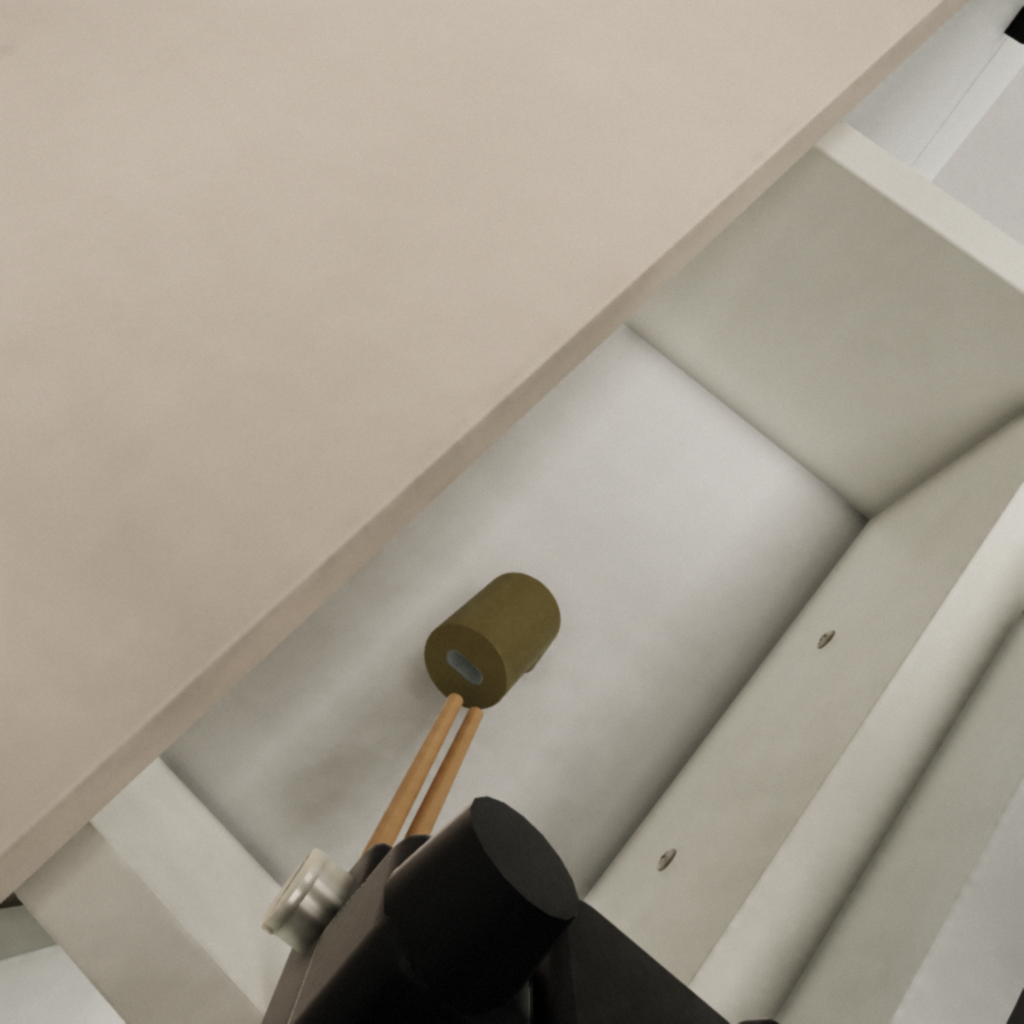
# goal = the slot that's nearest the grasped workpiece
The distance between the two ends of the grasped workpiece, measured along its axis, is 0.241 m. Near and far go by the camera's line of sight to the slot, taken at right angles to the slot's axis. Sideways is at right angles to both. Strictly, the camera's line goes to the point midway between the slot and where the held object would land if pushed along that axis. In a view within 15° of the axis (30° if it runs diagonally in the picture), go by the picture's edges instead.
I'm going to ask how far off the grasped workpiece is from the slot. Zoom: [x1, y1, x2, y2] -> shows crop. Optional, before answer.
[350, 610, 540, 800]
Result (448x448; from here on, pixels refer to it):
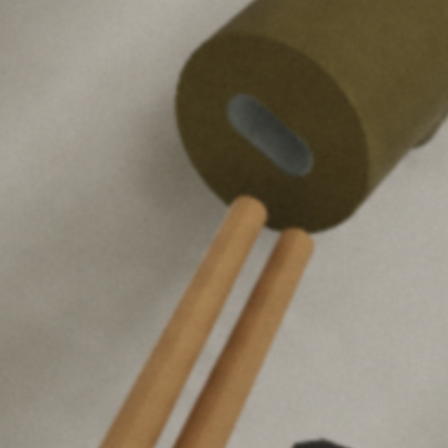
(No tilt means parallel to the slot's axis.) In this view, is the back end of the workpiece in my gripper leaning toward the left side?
No
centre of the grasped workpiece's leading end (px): [275, 222]
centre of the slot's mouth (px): [269, 135]
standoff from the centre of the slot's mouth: 1.29 cm
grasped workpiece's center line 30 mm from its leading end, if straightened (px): [146, 358]
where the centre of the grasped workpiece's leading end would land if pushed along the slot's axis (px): [322, 172]
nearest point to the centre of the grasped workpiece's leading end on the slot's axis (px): [220, 183]
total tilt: 12 degrees
